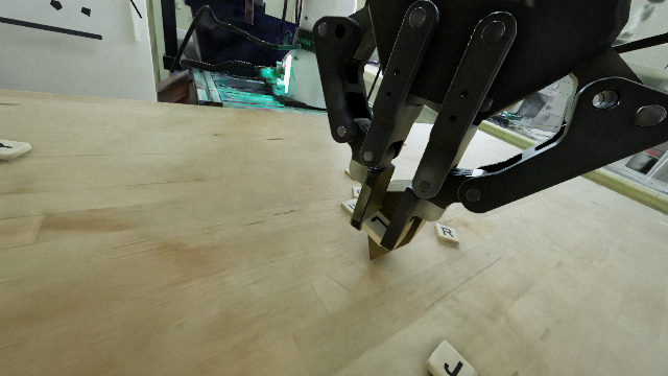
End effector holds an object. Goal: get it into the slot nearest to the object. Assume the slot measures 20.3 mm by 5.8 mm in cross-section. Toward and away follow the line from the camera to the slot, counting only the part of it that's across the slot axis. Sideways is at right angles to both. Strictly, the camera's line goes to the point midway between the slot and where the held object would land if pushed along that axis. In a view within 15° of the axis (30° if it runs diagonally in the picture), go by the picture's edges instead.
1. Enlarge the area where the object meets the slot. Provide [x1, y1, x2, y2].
[320, 180, 430, 290]
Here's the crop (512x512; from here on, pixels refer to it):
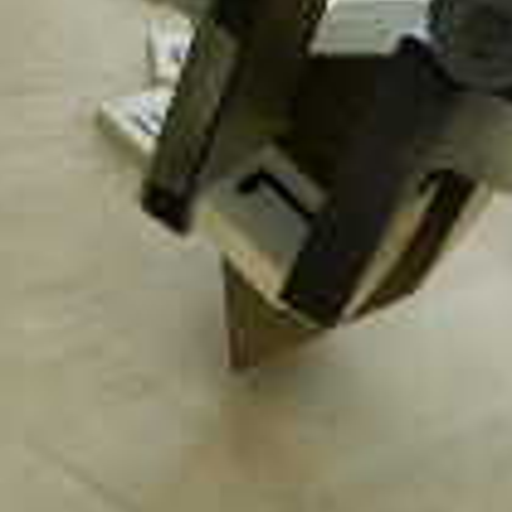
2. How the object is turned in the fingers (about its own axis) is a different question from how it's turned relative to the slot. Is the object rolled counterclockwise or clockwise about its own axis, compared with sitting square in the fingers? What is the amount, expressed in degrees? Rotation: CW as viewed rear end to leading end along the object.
Clockwise, 14.2°
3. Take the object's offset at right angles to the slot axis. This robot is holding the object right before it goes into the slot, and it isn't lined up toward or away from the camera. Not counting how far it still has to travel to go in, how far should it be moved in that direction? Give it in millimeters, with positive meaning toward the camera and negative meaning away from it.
+4.4 mm
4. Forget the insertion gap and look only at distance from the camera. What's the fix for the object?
Move it toward the camera.
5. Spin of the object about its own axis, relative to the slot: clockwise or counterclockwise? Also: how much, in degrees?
Clockwise, 13.3°
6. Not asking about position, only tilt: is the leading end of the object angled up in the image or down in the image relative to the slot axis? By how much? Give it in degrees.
Up, 0.2°
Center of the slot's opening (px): (333, 171)
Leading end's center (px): (303, 188)
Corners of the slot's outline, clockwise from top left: (276, 114), (410, 197), (391, 230), (261, 147)
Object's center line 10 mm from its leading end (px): (268, 217)
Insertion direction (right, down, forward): [0.60, -0.28, 0.75]
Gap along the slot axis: 1.5 mm
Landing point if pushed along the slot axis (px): (308, 184)
